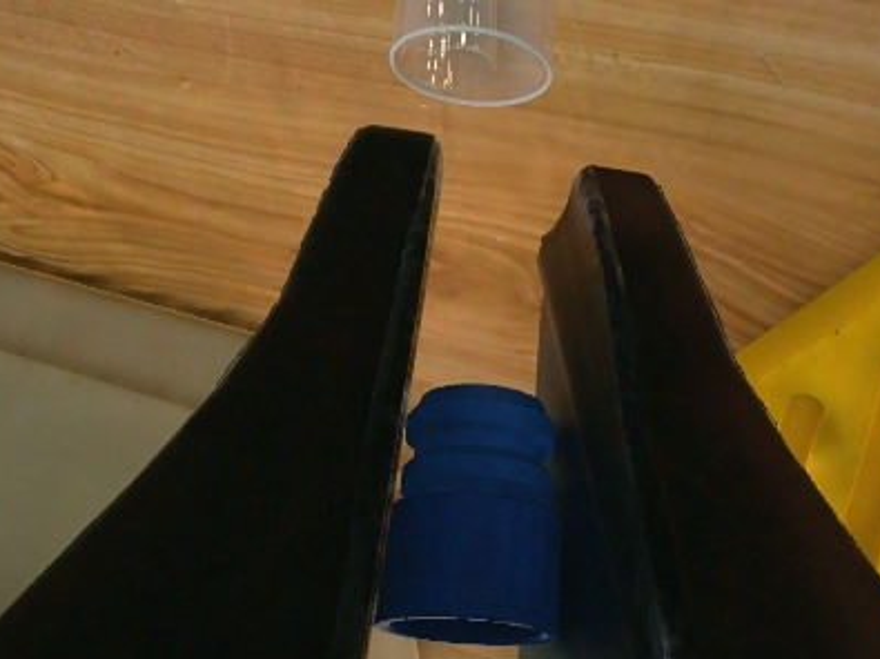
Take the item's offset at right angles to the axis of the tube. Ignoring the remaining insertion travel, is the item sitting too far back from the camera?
Yes.
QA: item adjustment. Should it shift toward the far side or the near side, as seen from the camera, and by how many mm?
Near side, 3.9 mm
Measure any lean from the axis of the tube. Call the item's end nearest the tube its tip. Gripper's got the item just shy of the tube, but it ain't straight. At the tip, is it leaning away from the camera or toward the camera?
Away
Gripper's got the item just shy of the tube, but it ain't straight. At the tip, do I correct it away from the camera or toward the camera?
Toward
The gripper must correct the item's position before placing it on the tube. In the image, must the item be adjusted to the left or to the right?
To the left
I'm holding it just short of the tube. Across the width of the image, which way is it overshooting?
To the right.
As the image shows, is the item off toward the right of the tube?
Yes
